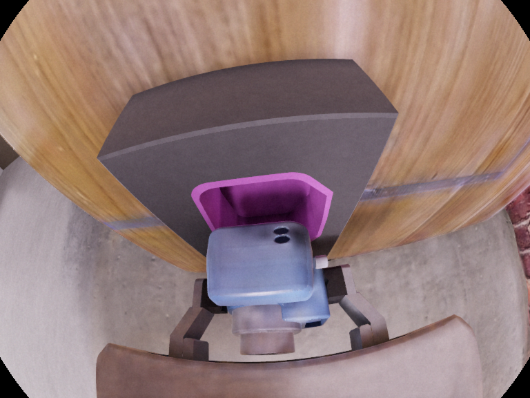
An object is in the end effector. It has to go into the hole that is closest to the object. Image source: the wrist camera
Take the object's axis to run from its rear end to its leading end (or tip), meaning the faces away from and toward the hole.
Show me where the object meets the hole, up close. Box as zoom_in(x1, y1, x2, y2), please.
zoom_in(90, 98, 390, 398)
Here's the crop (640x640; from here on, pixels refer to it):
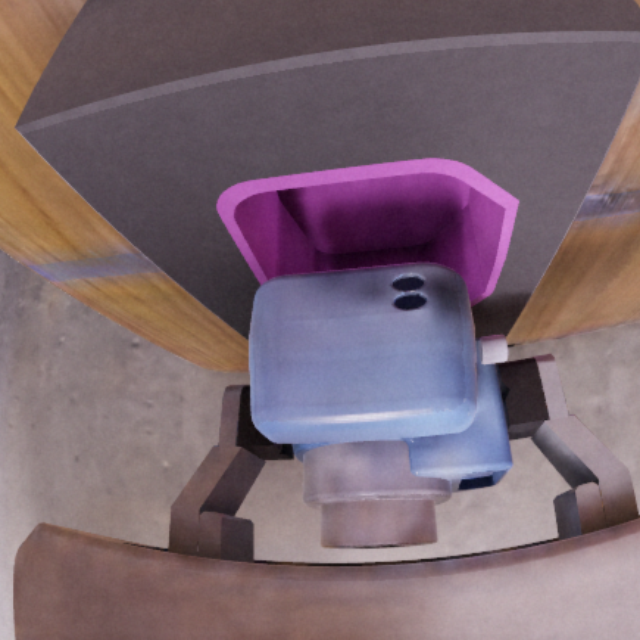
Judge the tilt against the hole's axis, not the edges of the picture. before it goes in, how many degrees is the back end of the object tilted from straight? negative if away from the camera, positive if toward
+12°
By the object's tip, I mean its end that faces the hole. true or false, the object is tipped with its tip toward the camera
false
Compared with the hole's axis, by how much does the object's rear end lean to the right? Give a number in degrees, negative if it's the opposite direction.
-1
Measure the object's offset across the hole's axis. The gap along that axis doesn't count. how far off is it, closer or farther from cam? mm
farther, 16.0 mm
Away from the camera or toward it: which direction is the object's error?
Away from the camera.
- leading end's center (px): [387, 353]
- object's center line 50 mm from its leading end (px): [398, 543]
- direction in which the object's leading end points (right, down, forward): [-0.04, -0.72, 0.69]
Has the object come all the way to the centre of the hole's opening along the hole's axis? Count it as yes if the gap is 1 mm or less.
no
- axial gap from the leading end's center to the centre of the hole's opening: 1.51 cm
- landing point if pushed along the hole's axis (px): [382, 301]
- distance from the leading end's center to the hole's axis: 1.60 cm
